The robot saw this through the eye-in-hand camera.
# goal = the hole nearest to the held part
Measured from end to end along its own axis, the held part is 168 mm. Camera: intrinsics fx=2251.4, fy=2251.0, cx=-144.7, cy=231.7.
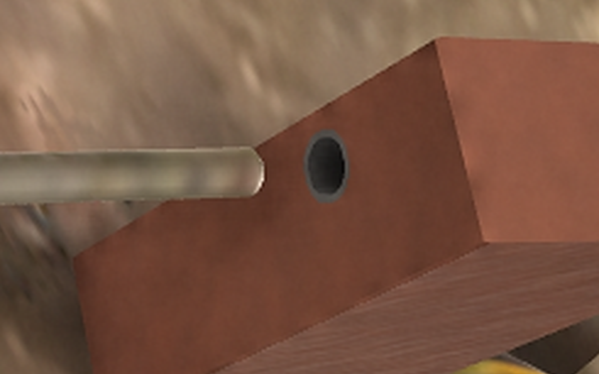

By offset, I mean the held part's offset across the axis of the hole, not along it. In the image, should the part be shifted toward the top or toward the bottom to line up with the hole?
Toward the top
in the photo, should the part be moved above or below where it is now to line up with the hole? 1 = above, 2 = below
1
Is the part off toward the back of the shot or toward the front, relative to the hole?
Toward the back
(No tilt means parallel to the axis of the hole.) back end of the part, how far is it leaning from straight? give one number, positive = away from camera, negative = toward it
+4°
